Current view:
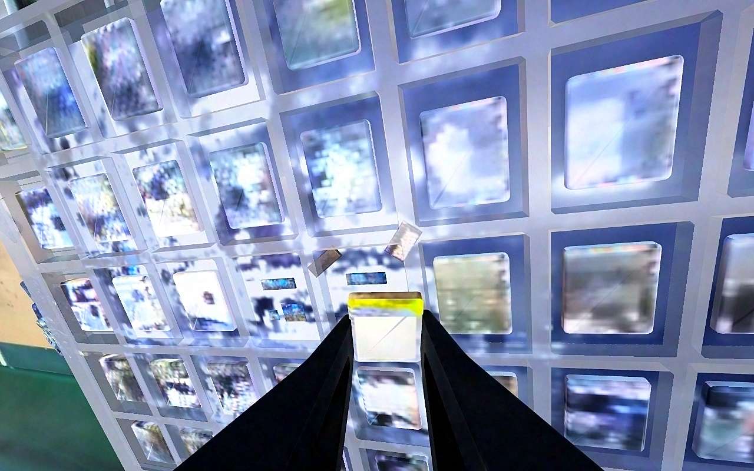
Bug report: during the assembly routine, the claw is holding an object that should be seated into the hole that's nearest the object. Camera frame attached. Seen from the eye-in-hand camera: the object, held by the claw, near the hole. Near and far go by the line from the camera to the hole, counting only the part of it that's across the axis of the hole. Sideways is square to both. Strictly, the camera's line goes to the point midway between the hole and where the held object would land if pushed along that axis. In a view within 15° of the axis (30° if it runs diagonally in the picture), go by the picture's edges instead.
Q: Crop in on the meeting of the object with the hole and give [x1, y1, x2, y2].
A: [250, 181, 540, 471]
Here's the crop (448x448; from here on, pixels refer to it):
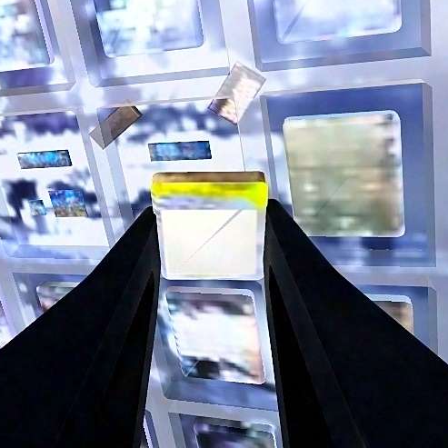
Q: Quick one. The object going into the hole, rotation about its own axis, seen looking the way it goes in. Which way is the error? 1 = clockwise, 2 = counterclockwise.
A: 1
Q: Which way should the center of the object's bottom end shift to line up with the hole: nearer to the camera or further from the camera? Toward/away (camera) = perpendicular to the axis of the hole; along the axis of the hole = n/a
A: Nearer
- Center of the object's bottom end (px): (211, 220)
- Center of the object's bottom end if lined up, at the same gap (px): (171, 198)
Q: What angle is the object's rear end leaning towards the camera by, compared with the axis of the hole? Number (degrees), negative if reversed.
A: -7.0
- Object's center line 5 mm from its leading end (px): (210, 236)
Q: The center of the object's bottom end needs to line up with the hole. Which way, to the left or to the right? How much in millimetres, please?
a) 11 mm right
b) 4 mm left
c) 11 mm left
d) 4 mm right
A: c
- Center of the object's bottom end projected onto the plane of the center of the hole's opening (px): (215, 207)
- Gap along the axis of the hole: 6 mm
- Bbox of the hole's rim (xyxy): [95, 97, 258, 263]
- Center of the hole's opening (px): (177, 186)
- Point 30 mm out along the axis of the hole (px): (136, 264)
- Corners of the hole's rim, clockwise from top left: (95, 108), (234, 97), (258, 263), (131, 260)
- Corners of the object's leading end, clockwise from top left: (152, 169), (266, 168), (263, 264), (164, 264)
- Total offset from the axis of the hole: 11 mm
